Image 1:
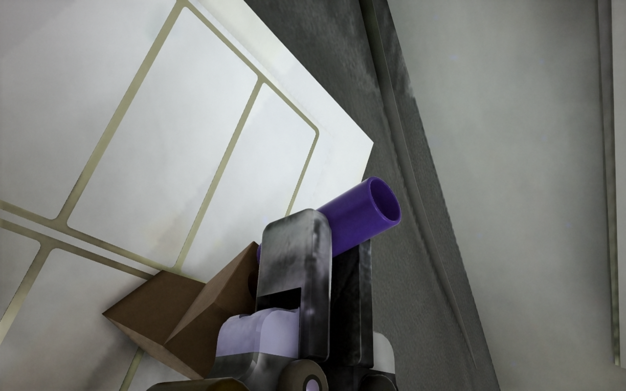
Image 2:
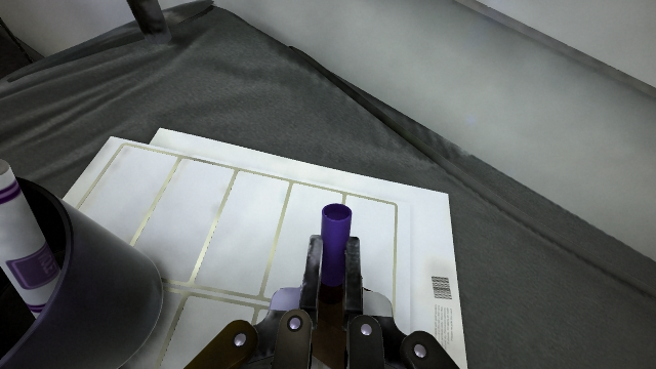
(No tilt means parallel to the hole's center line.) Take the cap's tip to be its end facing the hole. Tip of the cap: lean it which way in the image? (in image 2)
Right
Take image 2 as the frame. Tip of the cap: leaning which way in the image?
Left
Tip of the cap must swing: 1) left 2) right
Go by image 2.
2
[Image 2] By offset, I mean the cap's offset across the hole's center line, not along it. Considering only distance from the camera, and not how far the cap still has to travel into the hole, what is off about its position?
It is too far from the camera
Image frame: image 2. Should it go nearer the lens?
Yes
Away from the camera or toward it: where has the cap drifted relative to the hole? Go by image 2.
Away from it
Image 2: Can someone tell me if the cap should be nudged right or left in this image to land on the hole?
It should be nudged left.
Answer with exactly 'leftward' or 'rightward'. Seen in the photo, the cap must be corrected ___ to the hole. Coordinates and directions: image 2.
leftward
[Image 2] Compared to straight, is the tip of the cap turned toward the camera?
No
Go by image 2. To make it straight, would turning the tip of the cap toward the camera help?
Yes
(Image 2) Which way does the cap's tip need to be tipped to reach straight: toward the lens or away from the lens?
Toward the lens, by 8°.
